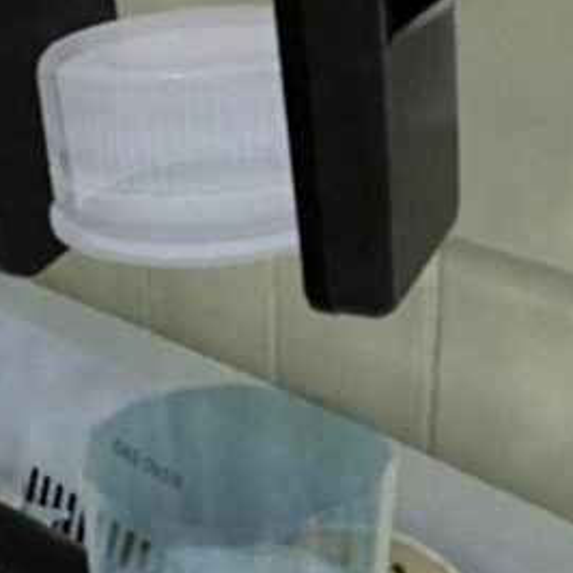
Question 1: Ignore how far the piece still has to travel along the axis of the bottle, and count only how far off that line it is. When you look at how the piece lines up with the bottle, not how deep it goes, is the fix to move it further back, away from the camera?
No
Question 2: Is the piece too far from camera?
Yes
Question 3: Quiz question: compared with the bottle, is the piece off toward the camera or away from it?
Away from it
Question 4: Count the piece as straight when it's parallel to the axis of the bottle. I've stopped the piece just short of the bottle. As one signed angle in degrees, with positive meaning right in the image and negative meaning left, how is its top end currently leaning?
-3°
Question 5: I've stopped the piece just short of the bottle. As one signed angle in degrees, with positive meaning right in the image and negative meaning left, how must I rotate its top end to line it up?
3°
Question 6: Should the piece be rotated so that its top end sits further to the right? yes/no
yes
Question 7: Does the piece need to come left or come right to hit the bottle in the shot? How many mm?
Right, 1.1 mm
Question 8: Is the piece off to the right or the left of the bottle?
It's off to the left.
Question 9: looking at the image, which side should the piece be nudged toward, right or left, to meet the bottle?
right
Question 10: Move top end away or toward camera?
away
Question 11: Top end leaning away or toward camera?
toward
